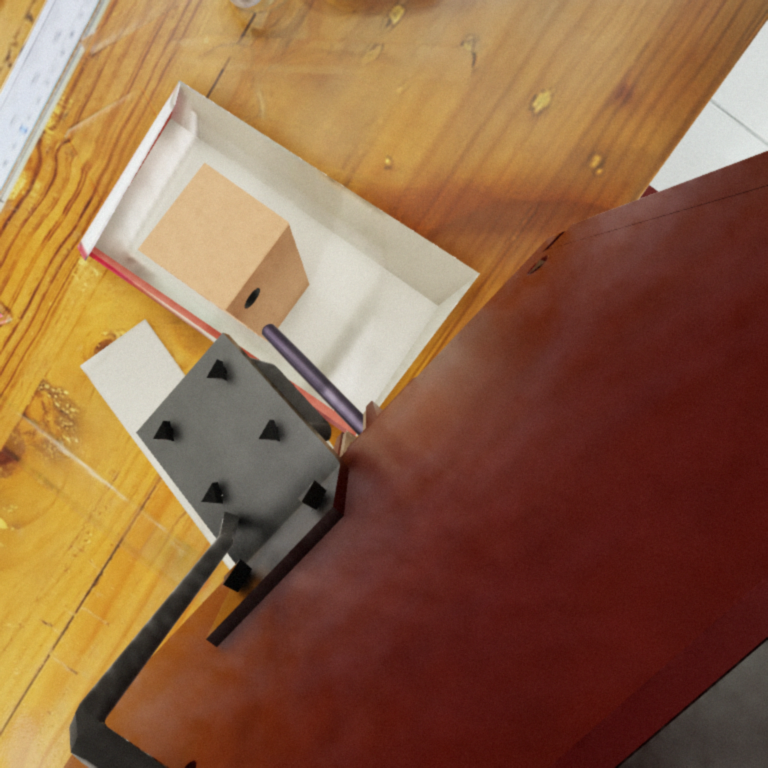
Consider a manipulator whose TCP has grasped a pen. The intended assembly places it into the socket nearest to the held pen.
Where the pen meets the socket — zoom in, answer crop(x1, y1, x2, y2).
crop(190, 280, 320, 410)
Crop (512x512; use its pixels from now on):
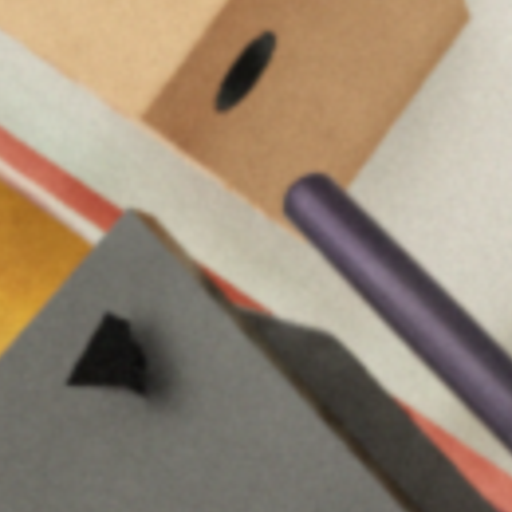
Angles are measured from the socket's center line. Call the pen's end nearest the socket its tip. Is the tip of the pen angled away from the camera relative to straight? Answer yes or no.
yes
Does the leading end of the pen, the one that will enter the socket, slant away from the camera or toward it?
away
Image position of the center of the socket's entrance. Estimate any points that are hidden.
(245, 72)
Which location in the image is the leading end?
(301, 189)
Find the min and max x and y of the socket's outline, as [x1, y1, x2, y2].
[219, 36, 272, 107]
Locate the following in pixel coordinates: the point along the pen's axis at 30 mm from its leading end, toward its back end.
(490, 383)
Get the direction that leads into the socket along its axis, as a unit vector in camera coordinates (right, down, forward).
[-0.82, -0.57, -0.04]
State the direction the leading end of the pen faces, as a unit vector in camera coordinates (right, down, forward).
[-0.70, -0.69, 0.21]
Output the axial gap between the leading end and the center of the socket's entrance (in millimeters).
11.9 mm
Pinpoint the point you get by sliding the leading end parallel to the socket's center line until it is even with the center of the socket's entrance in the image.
(208, 125)
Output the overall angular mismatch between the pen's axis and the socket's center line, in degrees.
17°
